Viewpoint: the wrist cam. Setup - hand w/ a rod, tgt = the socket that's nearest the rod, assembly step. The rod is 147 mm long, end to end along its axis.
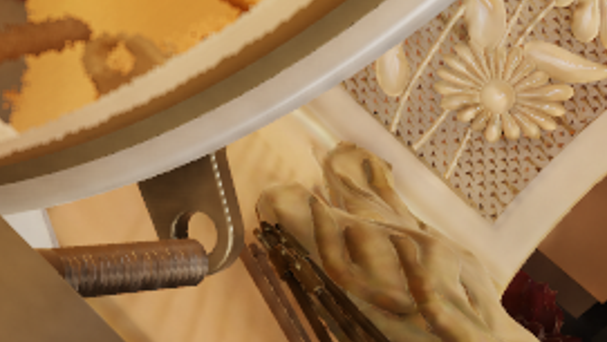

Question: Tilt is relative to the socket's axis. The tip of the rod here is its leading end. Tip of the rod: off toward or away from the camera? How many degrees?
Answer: Toward, 13°
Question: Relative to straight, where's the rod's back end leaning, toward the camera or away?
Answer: It's leaning away from the camera.
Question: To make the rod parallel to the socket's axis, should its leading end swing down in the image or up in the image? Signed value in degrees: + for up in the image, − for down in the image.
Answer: 6
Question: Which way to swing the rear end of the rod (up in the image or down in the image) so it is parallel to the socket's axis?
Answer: down
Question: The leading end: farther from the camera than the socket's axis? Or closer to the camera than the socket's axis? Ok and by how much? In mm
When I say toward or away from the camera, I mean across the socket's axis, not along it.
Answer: 5.4 mm closer
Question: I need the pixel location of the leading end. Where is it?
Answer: (194, 261)
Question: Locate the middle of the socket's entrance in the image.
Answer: (194, 234)
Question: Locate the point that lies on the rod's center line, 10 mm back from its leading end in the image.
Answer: (141, 266)
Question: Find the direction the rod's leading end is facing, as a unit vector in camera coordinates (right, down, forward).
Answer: [0.70, 0.08, 0.71]
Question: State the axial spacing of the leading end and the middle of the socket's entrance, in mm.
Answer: 12.0
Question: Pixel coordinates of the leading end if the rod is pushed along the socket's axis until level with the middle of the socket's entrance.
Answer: (233, 251)
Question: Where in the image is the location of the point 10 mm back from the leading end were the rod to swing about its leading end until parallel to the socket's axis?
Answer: (157, 271)
